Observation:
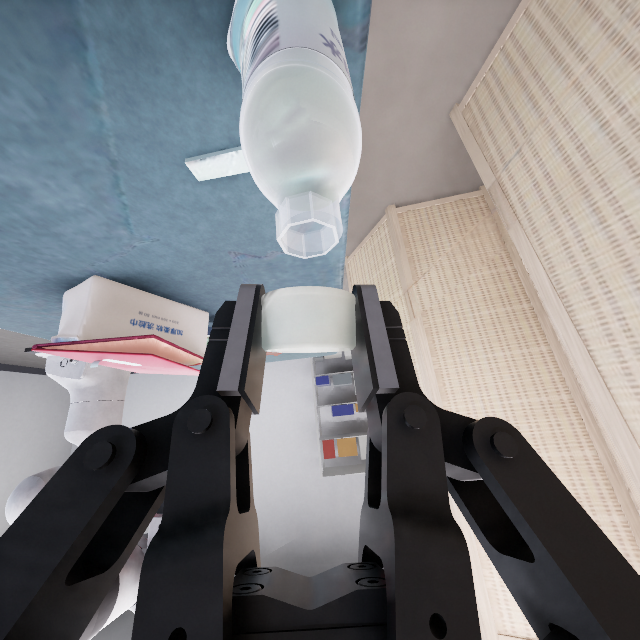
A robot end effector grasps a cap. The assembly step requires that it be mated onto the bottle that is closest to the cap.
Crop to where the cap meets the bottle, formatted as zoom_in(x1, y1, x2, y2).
zoom_in(170, 100, 480, 410)
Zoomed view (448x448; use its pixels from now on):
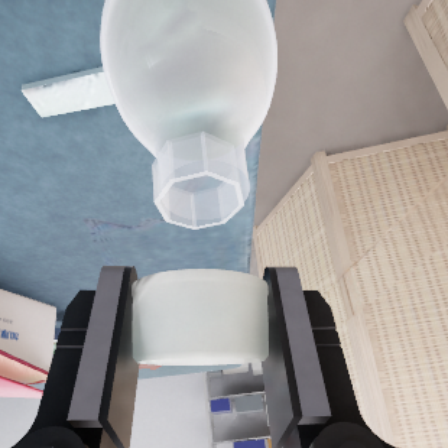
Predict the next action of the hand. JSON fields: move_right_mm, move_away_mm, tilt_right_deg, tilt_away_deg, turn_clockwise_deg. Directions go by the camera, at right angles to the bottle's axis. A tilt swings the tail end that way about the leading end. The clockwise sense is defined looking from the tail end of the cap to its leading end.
{"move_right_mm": 2.2, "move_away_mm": 9.3, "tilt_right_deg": 5, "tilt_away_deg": -9, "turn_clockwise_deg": 0}
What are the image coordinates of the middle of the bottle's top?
[200, 203]
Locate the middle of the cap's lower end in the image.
[200, 289]
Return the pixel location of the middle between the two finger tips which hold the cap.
[200, 310]
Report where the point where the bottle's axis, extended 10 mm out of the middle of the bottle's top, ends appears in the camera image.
[203, 233]
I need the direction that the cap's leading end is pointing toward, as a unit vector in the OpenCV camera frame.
[-0.02, -0.98, 0.18]
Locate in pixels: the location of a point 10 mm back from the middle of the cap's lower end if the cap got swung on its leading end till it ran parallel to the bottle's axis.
[204, 329]
